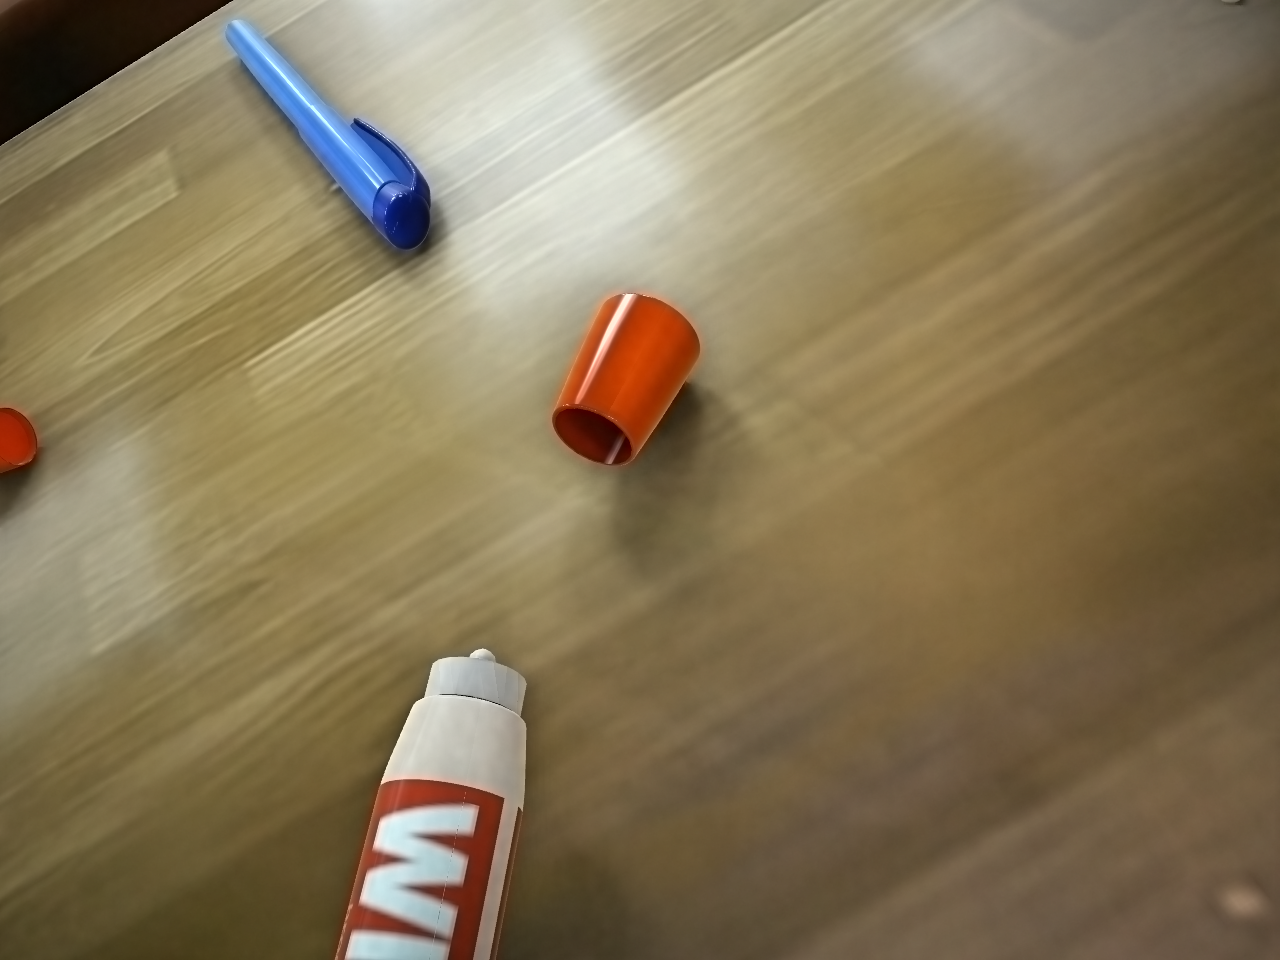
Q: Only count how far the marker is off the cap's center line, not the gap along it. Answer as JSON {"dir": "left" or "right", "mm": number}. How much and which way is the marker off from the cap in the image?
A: {"dir": "right", "mm": 1.0}
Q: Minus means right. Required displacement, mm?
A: 1.0 mm
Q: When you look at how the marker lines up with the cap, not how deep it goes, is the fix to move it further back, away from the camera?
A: Yes
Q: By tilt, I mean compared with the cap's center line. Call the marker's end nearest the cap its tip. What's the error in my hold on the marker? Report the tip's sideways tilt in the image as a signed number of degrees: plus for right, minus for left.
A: -15°
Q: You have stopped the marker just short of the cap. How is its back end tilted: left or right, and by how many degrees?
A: Right, 15°
